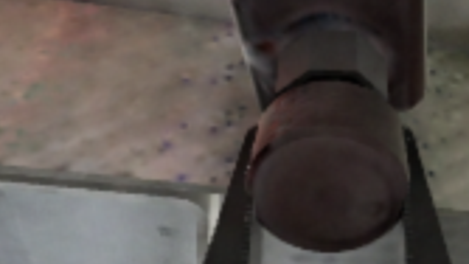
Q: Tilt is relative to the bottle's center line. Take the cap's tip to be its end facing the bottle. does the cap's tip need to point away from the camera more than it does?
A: no

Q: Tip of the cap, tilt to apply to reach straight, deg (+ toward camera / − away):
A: 10°
